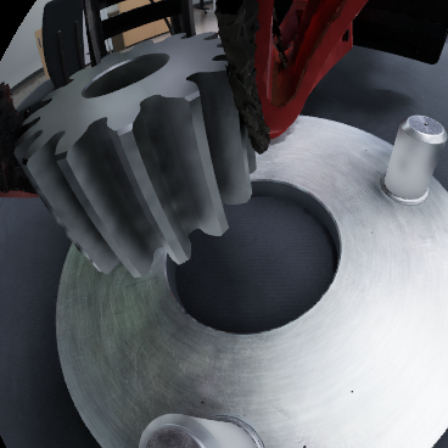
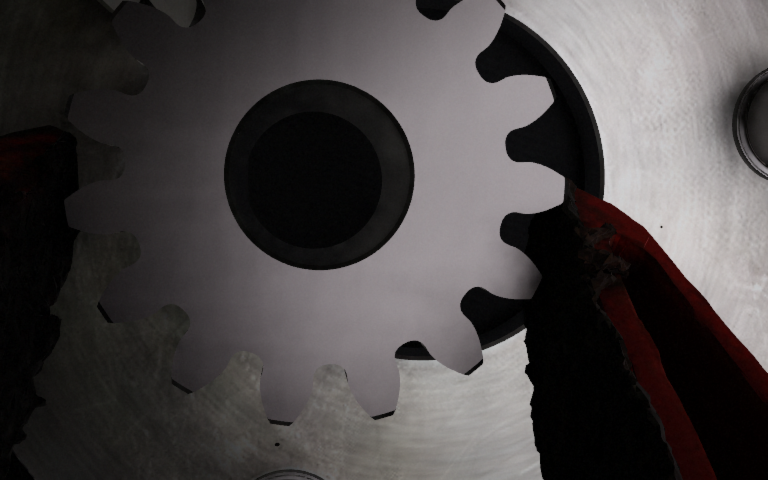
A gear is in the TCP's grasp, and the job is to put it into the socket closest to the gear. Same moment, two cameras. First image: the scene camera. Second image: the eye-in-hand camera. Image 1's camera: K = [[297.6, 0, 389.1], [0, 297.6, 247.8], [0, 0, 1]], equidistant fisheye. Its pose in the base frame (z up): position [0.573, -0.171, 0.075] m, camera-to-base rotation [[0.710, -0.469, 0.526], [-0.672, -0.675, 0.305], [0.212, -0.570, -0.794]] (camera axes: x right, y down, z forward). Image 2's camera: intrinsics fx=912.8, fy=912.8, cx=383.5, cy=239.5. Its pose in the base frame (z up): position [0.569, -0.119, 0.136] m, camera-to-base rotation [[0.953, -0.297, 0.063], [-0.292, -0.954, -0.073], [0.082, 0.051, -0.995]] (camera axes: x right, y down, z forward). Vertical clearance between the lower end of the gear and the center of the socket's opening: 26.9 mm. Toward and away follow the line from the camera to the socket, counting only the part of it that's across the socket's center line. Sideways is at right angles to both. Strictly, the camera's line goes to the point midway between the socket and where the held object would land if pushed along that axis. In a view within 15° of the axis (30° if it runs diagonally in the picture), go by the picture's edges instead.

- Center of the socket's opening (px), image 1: (249, 243)
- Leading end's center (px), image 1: (160, 187)
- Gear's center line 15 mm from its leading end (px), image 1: (138, 125)
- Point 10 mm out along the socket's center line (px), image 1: (242, 219)
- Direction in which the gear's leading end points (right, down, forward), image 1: [-0.22, 0.58, 0.79]
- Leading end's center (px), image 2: (313, 180)
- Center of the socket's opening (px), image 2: (425, 178)
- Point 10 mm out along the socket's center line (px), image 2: (435, 177)
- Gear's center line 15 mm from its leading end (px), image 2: (317, 177)
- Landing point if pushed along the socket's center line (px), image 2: (312, 183)
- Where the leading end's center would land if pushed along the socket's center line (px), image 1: (195, 259)
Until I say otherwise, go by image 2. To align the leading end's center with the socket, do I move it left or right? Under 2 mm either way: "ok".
Right
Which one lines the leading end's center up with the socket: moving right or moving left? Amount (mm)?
15.9 mm right
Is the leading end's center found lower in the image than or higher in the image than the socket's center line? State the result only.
Lower
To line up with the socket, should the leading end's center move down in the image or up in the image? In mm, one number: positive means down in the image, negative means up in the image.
-0.6
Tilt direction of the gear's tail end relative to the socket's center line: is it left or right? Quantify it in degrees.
1 deg right
